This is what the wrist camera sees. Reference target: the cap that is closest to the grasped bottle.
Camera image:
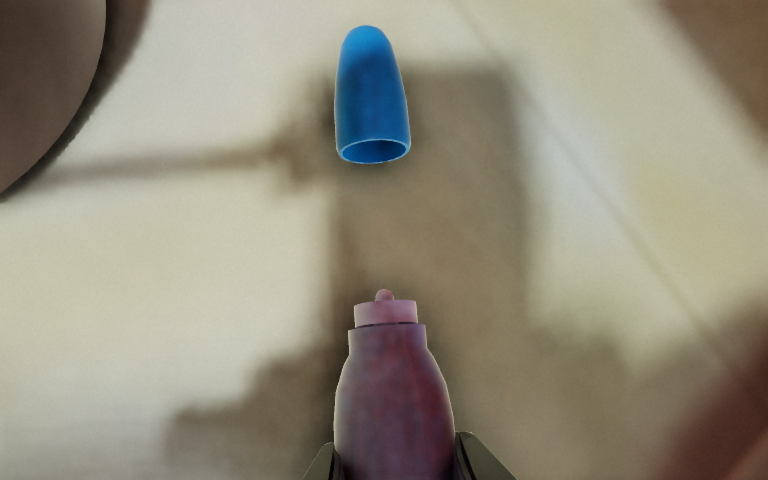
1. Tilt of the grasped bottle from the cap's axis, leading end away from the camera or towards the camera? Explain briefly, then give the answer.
Leading end at (383, 289)
30 mm back along its center line: (395, 445)
If it were straight, that would be at (395, 441)
The difference has a component of 4.0 px towards the camera
At about 1.34 px/mm, that's 4.0 / 1.34 = 3.0 mm
Its rear end leans asin(3.0 / 30) = 6° that way, so its leading end points away from the camera
Final answer: away
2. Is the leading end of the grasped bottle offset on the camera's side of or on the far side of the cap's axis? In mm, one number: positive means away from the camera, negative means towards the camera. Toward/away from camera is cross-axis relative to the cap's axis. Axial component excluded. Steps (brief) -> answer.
Leading end at (383, 289), cap at (374, 152)
Gap along the axis ≈ 30.2 mm
Pushed straight in, it lands at (372, 149)
Its miss has a component of 2.6 px towards the camera
Scale that way ≈ 1.59 px/mm
Offset = 2.6 / 1.59 = 1.6 mm
Final answer: -1.6
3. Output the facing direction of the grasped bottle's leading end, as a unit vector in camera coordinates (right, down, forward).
[-0.07, -0.96, 0.26]
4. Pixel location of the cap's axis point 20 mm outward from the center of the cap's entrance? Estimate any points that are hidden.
(381, 241)
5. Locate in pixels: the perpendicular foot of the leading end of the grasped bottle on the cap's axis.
(385, 289)
